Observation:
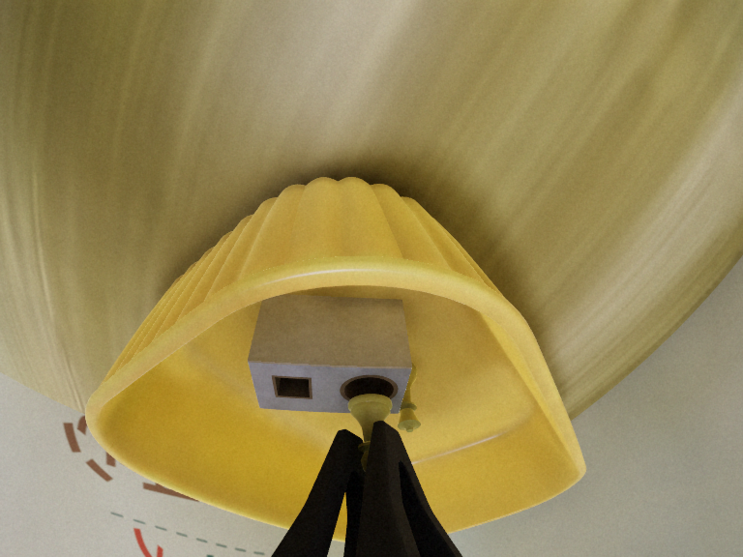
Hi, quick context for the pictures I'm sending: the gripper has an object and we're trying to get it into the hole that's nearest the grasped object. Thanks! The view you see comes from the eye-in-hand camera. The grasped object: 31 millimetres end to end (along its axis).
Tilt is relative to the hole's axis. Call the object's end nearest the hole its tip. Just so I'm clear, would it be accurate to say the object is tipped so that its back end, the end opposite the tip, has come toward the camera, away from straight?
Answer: No

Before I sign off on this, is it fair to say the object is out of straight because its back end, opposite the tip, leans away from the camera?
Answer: Yes

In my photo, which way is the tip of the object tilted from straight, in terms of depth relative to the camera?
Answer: Toward the camera

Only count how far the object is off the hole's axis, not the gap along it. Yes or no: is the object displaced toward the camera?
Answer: No

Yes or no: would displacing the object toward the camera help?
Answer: Yes

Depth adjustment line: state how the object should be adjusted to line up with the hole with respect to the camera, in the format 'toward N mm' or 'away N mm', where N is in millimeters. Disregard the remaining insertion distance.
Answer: toward 4.4 mm
